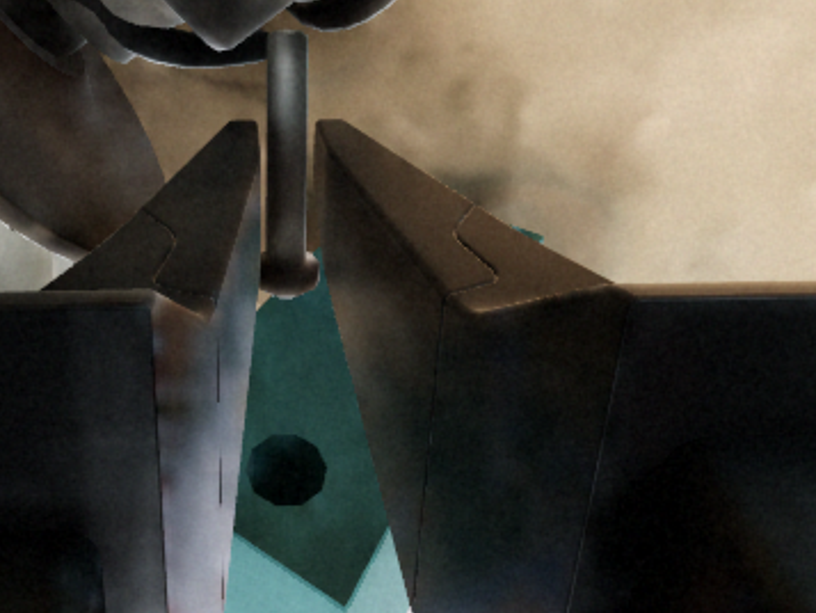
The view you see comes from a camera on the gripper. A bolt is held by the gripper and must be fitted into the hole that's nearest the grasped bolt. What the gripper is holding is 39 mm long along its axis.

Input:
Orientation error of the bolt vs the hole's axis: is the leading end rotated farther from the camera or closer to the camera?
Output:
Closer
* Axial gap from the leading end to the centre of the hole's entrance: 32.1 mm
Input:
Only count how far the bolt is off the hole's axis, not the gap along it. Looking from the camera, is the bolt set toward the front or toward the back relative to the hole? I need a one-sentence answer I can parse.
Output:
It is set toward the back.
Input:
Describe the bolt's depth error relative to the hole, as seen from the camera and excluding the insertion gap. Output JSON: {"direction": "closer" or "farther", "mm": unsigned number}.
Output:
{"direction": "farther", "mm": 3.8}
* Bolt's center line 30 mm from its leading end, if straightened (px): (286, 108)
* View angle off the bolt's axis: 63 degrees
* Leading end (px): (285, 288)
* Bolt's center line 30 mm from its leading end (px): (287, 93)
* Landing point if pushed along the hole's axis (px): (284, 447)
